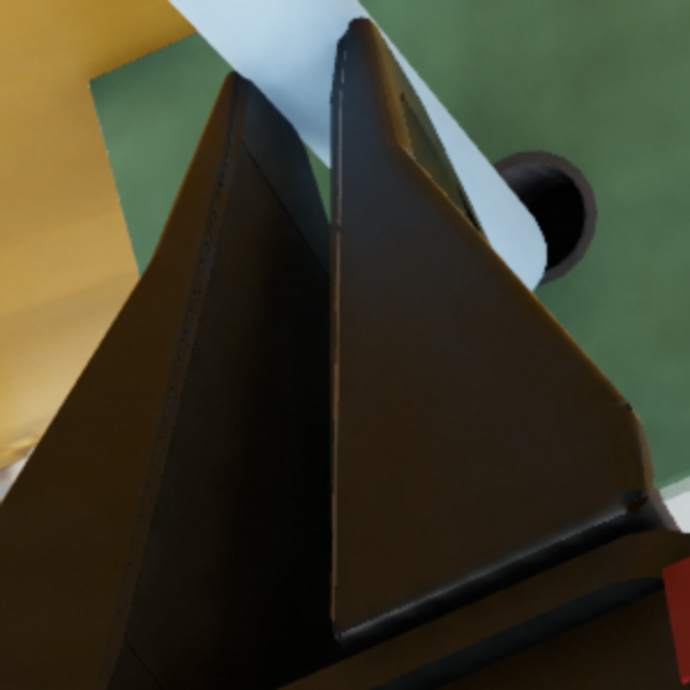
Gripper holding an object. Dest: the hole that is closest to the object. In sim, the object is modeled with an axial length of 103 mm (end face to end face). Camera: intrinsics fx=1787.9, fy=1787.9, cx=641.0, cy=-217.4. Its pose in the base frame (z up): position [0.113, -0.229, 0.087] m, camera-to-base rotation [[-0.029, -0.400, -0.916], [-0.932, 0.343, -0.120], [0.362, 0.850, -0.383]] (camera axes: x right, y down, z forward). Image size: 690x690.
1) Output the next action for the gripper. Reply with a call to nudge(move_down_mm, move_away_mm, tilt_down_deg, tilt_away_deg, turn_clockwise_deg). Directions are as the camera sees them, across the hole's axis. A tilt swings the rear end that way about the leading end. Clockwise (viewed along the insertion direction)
nudge(-6.8, 0.4, 17, -15, 0)
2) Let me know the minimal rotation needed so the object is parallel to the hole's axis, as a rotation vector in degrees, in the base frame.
[4, -22, 0]
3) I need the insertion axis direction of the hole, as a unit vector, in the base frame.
[-0.98, -0.19, 0.00]
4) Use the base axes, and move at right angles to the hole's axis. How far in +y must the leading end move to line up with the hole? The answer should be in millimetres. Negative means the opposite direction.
-4
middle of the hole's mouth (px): [530, 217]
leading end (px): [503, 268]
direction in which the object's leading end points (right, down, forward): [0.33, 0.63, 0.71]
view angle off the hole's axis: 16°
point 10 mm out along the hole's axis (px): [508, 209]
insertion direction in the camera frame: [0.20, 0.33, 0.92]
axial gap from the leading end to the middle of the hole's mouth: 5 mm
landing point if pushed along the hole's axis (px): [515, 271]
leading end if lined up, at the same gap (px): [518, 213]
